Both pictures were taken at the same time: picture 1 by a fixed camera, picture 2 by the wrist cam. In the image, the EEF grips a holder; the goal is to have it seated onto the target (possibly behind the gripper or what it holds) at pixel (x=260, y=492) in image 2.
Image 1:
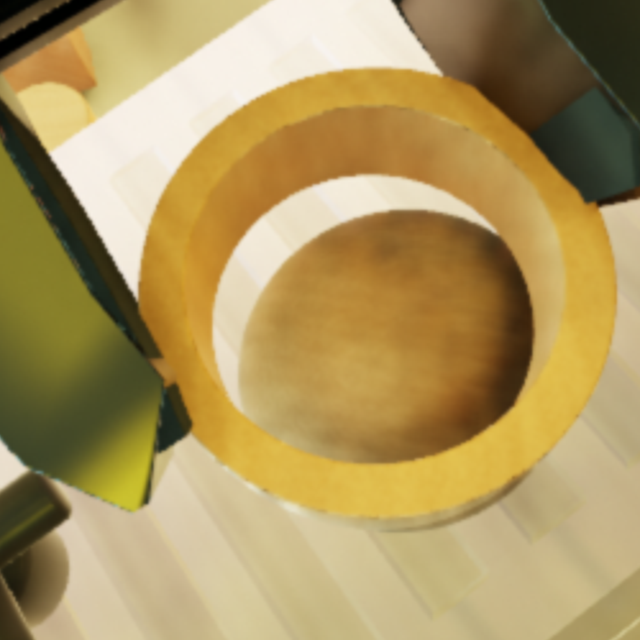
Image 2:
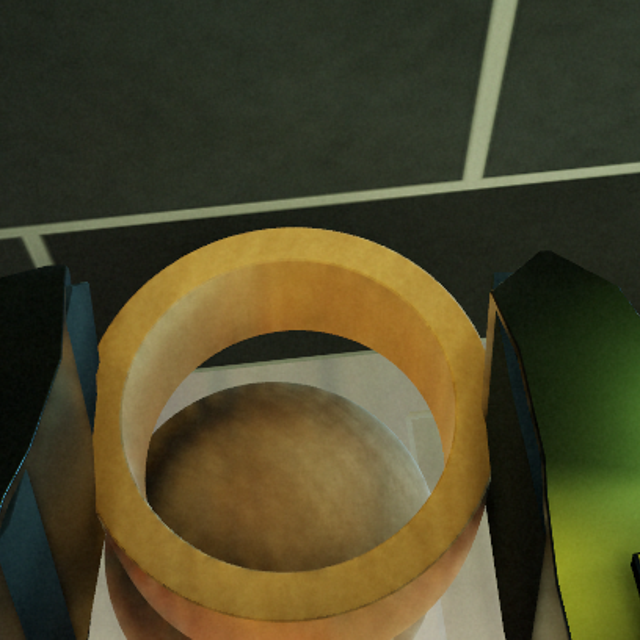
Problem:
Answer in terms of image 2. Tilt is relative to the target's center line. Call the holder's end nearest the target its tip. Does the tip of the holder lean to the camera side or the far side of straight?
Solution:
It leans to the camera side, by 3.7°.

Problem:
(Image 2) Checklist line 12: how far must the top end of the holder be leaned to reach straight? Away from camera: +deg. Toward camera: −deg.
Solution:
-3.7°

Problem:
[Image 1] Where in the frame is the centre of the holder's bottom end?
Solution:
(369, 321)

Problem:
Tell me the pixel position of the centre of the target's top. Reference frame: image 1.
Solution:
(401, 318)

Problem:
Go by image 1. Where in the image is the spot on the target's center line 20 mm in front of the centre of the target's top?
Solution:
(397, 249)

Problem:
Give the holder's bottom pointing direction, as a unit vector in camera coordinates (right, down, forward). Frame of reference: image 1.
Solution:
[0.14, 0.33, 0.93]

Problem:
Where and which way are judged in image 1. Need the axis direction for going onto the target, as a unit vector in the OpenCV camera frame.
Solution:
[0.18, 0.37, 0.91]

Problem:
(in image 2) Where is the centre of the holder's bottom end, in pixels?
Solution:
(294, 463)

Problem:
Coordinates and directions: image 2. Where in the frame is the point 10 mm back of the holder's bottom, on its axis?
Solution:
(290, 424)

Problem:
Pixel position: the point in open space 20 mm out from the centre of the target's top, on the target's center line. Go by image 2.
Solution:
(248, 430)

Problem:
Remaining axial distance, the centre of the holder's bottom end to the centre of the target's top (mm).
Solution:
7.8 mm

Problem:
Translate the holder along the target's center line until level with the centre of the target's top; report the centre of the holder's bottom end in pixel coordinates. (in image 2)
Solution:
(296, 485)

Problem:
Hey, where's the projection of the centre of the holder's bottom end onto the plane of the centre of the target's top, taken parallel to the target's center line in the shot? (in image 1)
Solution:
(372, 343)
